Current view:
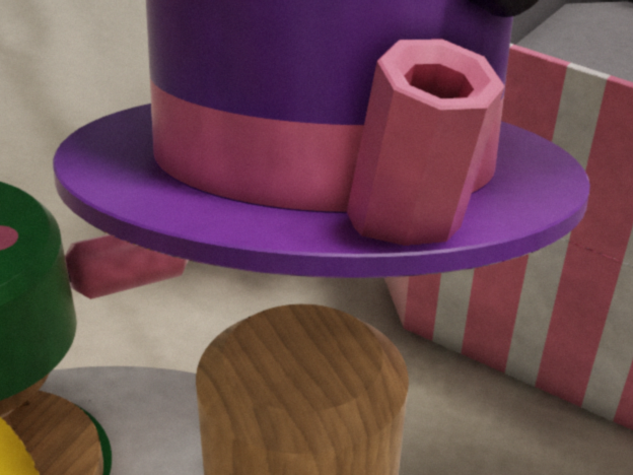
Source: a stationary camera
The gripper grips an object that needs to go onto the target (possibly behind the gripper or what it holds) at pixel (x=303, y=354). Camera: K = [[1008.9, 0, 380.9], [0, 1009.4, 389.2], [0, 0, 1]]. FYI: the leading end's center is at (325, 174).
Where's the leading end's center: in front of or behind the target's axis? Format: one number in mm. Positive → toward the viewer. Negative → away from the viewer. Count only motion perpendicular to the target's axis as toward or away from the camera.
3.7
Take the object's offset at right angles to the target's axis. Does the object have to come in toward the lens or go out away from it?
out
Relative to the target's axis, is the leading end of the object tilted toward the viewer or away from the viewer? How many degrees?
toward, 14 deg
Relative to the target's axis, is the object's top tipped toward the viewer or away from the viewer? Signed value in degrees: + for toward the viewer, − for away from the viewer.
-14
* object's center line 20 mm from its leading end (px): (330, 32)
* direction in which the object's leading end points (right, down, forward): [-0.06, 0.87, 0.49]
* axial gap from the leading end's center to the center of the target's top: 39.0 mm
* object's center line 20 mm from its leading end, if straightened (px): (329, 44)
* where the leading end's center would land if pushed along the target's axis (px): (320, 369)
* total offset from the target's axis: 4.8 mm
